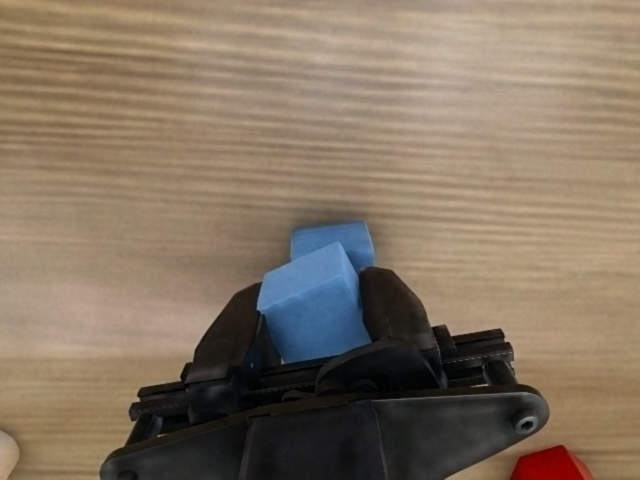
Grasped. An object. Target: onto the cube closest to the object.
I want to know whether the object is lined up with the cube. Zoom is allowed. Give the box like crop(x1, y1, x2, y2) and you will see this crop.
crop(220, 190, 410, 380)
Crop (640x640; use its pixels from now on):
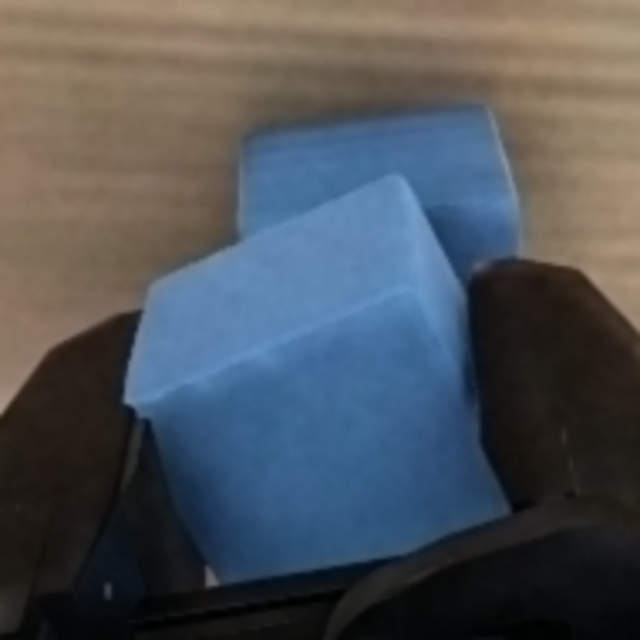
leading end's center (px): (333, 339)
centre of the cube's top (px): (390, 335)
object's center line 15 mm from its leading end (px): (330, 409)
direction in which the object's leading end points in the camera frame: [0.01, -0.36, 0.93]
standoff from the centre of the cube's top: 3 mm
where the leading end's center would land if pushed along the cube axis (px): (331, 323)
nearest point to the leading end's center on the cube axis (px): (392, 351)
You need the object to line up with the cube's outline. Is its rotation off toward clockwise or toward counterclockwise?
It's off toward counterclockwise.
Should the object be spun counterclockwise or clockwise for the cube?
Clockwise
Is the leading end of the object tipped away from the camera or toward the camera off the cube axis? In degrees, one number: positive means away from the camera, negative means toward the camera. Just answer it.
3
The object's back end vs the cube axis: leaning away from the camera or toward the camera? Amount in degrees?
3° toward
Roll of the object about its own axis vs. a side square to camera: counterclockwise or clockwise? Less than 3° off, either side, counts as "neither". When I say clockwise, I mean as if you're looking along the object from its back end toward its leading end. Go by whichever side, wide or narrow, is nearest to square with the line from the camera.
counterclockwise
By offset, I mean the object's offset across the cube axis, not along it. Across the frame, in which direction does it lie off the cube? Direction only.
left
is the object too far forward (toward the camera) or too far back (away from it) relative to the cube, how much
too far forward, 2 mm
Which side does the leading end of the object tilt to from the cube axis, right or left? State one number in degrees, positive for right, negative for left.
4
